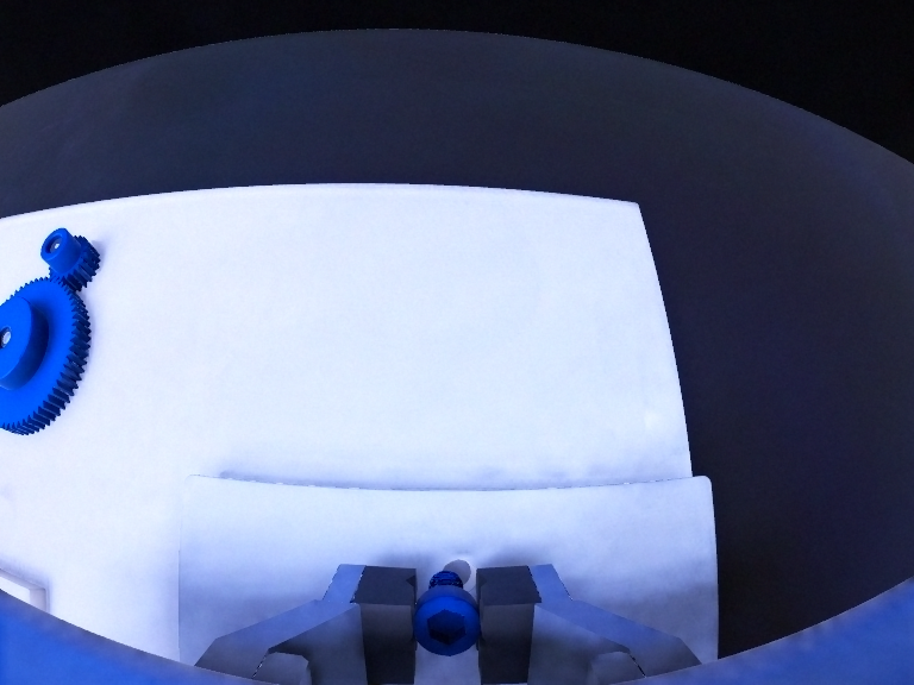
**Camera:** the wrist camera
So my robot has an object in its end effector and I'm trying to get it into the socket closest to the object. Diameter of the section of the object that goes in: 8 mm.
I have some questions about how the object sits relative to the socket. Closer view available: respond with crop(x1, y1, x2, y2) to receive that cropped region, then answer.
crop(380, 540, 500, 660)
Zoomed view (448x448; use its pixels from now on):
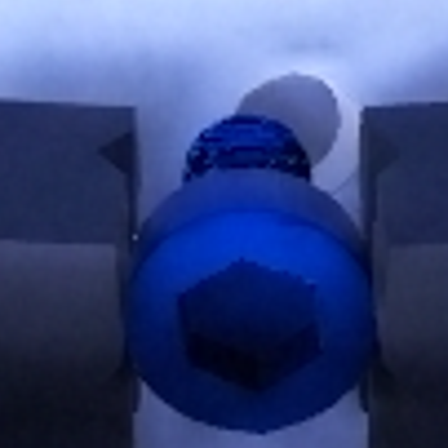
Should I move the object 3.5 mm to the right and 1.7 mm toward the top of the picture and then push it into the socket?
Not yet. Swing the object's rear end 3 deg to the right and 9 deg toward the top of the picture, pivoting on its leading end. Then make that move, and push it straight in.
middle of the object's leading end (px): (246, 170)
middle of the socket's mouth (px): (296, 139)
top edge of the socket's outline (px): (296, 74)
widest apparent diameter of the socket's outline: 135 px
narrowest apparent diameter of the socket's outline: 126 px
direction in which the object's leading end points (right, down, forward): [-0.03, 0.24, 0.97]
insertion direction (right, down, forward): [-0.08, 0.40, 0.91]
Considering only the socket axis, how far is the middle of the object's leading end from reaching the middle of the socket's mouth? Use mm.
Can't tell exactly from nearly end-on: roughly 0 to 11 mm. A look from the side would settle it.
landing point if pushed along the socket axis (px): (243, 163)
